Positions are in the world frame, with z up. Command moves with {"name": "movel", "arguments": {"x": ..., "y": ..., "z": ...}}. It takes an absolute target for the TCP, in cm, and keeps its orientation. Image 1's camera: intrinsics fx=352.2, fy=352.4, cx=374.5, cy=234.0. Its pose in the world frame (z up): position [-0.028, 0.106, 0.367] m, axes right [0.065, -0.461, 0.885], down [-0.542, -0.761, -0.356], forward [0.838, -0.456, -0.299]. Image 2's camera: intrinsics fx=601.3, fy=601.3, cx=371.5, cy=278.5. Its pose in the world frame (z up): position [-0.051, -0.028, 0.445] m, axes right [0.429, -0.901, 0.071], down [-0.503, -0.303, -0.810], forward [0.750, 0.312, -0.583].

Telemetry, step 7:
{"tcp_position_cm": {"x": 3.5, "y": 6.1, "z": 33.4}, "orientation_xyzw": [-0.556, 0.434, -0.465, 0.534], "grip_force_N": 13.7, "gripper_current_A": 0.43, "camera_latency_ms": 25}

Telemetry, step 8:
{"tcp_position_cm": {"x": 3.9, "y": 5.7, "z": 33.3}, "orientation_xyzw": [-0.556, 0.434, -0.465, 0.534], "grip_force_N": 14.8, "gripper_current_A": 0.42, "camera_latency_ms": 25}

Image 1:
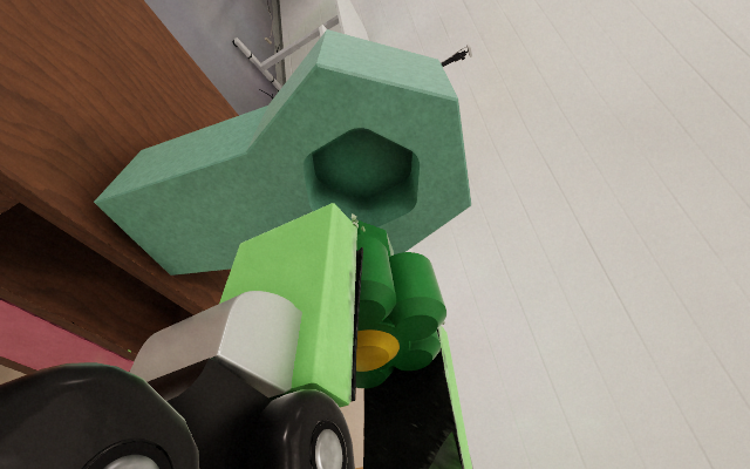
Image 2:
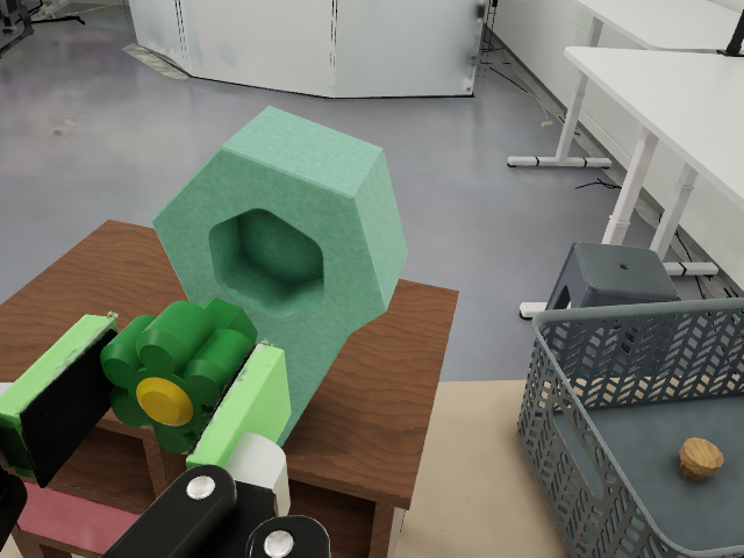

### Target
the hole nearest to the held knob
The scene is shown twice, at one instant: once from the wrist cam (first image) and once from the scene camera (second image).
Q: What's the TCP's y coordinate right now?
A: 5.7
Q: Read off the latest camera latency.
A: 25 ms
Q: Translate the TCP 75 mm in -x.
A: {"name": "movel", "arguments": {"x": -3.6, "y": 5.7, "z": 33.3}}
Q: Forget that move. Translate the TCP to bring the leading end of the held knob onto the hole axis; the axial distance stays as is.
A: {"name": "movel", "arguments": {"x": 3.9, "y": 5.7, "z": 33.5}}
